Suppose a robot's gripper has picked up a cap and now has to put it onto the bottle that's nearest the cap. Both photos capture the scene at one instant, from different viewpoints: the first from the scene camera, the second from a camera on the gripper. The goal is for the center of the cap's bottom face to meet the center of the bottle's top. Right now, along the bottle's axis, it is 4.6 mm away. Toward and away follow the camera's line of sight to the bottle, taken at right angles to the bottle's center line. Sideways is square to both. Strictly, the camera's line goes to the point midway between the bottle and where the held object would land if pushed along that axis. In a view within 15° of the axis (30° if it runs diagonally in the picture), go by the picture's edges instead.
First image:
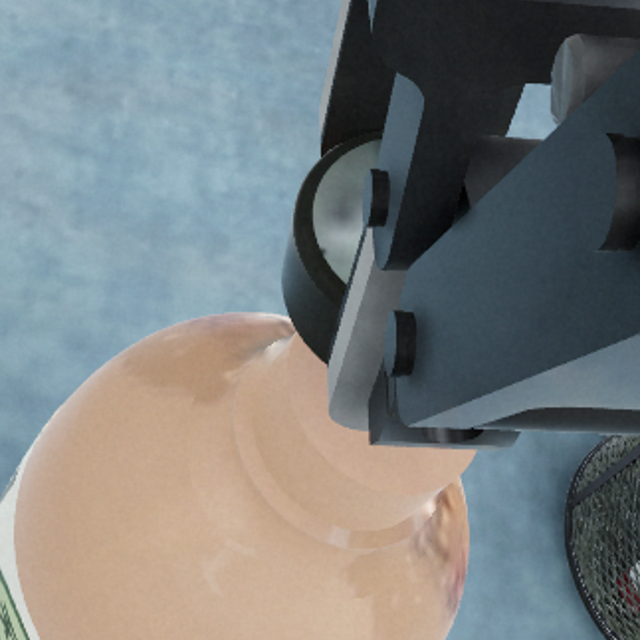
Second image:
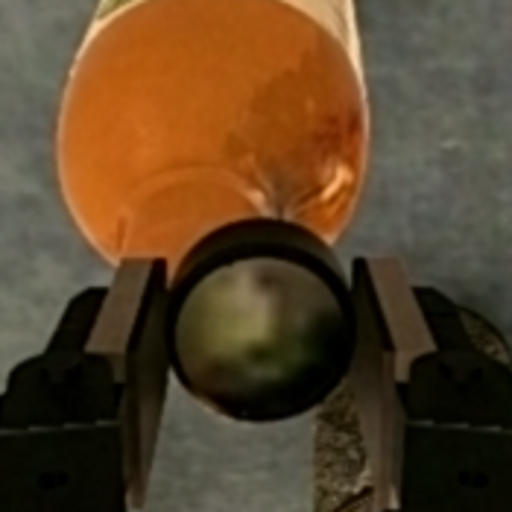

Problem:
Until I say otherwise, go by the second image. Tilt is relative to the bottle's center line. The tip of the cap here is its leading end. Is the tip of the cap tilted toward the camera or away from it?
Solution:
away
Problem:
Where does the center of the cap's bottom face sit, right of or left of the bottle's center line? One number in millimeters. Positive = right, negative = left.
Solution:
11
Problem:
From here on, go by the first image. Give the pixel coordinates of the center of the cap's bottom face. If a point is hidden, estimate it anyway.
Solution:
(401, 293)
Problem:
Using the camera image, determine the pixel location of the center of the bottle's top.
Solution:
(387, 391)
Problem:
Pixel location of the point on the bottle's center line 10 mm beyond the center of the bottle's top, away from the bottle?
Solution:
(424, 354)
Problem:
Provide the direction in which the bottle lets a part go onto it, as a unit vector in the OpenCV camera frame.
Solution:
[-0.39, 0.49, 0.78]
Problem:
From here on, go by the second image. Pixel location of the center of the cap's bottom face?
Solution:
(260, 301)
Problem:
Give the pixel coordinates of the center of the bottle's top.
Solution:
(193, 282)
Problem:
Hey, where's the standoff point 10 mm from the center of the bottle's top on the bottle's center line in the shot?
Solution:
(188, 320)
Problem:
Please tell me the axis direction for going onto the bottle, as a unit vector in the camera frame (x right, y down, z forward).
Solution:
[0.04, -0.51, 0.86]
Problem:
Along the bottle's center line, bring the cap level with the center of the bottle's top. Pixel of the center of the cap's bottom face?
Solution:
(260, 284)
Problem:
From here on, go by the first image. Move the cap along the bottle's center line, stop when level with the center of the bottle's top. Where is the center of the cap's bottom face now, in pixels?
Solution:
(385, 310)
